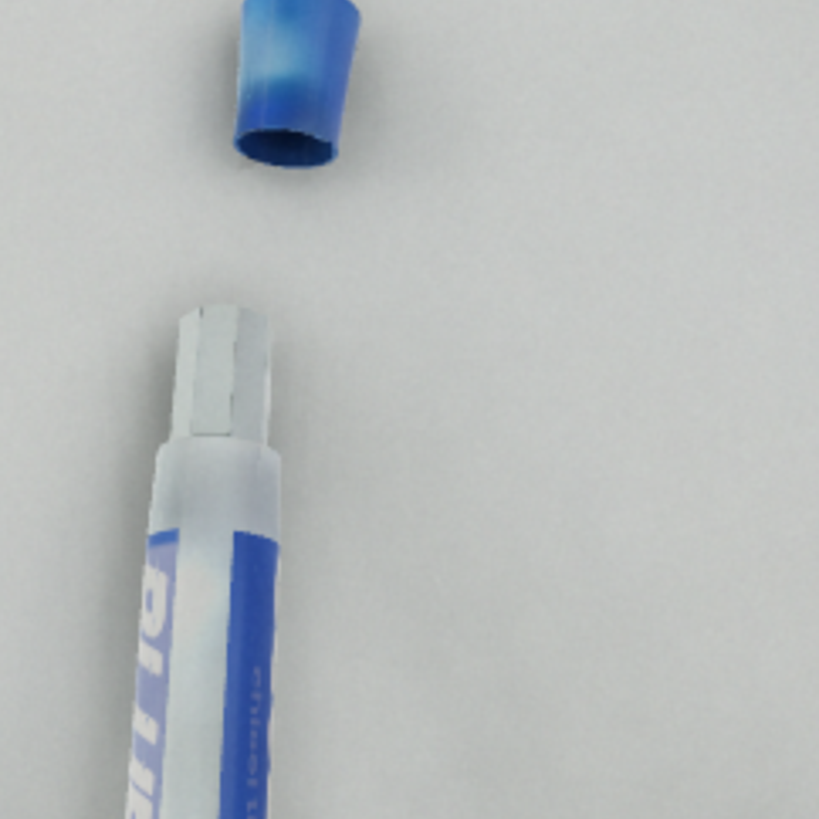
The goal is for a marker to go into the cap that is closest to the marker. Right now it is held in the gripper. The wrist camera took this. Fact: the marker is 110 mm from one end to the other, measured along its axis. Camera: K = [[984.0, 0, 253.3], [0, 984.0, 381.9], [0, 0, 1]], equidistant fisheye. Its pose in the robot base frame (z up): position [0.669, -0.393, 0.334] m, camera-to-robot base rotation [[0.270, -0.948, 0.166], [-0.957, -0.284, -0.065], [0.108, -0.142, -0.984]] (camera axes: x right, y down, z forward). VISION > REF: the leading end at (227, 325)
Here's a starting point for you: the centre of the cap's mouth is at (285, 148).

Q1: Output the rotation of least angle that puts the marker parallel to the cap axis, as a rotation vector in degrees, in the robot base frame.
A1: [2, -14, -2]
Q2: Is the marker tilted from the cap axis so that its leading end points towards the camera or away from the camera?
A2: Away
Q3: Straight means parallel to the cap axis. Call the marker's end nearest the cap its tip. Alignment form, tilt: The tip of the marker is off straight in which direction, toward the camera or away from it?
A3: The tip is off straight by 14° away from the camera.
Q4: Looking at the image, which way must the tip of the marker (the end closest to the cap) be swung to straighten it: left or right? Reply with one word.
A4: right
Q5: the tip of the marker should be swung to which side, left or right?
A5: right
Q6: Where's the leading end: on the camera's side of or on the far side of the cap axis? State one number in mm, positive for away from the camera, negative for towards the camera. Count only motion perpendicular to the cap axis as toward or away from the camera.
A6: -3.3
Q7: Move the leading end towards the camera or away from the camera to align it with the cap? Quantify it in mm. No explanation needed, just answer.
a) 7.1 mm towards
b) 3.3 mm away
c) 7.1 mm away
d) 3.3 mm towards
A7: b
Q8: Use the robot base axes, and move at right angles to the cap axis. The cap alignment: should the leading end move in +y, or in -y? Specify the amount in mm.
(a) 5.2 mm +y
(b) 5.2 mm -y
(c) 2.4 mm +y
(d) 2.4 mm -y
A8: b
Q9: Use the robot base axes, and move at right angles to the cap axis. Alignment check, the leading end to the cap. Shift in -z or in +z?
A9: -z
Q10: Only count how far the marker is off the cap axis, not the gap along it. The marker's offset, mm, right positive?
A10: -5.1 mm
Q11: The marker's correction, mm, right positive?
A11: 5.1 mm
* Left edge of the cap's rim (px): (237, 142)
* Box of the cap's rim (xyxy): [237, 128, 333, 167]
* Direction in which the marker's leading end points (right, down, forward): [0.05, -0.92, 0.38]
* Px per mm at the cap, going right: 6.8
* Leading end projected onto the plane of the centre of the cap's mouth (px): (251, 135)
